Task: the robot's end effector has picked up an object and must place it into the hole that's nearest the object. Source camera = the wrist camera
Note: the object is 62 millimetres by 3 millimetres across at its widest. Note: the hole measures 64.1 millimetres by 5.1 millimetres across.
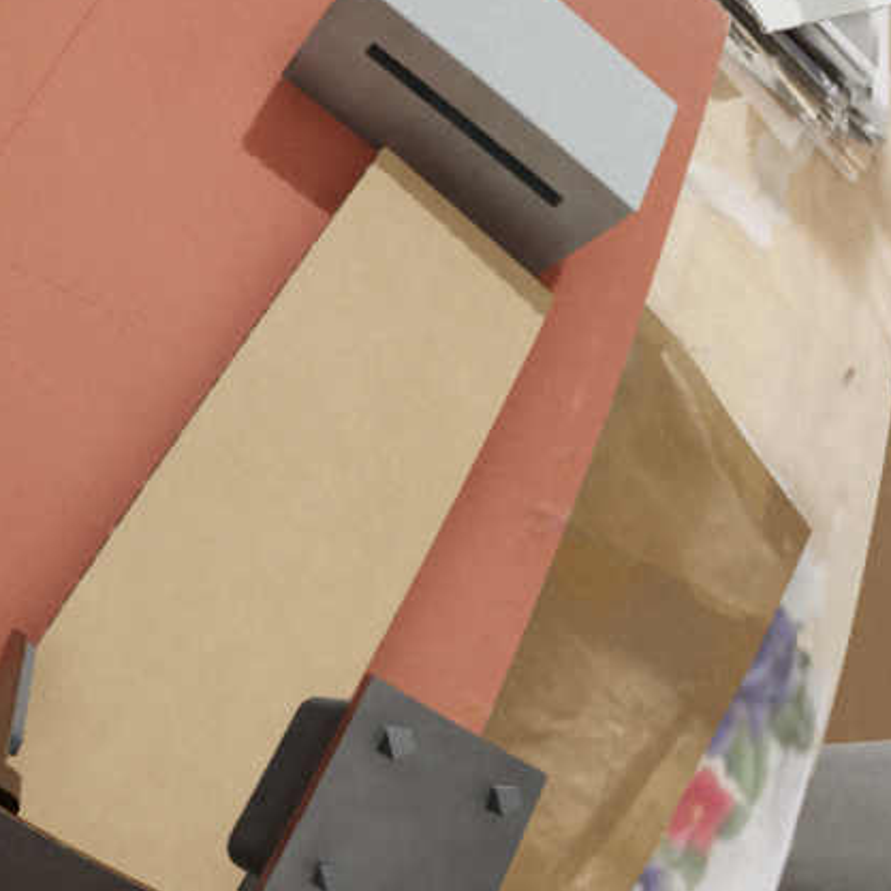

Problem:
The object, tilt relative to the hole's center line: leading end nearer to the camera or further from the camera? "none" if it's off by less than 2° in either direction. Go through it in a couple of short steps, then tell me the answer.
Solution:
If it were straight, the object would be seen about 50° from end-on
It's seen about 51° from end-on
Its tail end leans 51 - 50 = 1° further from the camera, so its leading end points nearer to the camera
Answer: none
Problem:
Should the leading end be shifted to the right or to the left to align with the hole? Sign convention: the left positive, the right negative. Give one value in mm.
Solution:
13.9
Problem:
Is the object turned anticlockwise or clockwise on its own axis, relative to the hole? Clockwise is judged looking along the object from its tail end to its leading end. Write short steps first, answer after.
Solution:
Across its leading end, its midline runs from [382, 148] to [552, 298]
Matched to the hole, that would run from [379, 150] to [556, 296]
So it's rolled about 3° clockwise
Answer: clockwise
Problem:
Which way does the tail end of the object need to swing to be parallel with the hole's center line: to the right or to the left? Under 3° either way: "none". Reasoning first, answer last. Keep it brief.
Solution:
Leading end at [470, 225]
50 mm back along its center line: [385, 368]
If it were straight, that would be at [389, 368]
The difference has a component of 3.7 px to the left
At about 4.25 px/mm, that's 3.7 / 4.25 = 0.9 mm
Its tail end leans asin(0.9 / 50) = 1° that way, so its leading end points to the right
Answer: none
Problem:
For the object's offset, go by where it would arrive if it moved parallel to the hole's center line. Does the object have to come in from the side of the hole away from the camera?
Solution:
Yes
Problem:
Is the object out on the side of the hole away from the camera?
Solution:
Yes
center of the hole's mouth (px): [466, 126]
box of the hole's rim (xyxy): [364, 41, 565, 208]
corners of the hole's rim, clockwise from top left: [373, 41], [565, 199], [554, 208], [364, 52]
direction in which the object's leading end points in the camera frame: [0.44, -0.70, 0.56]
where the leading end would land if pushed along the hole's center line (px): [485, 198]
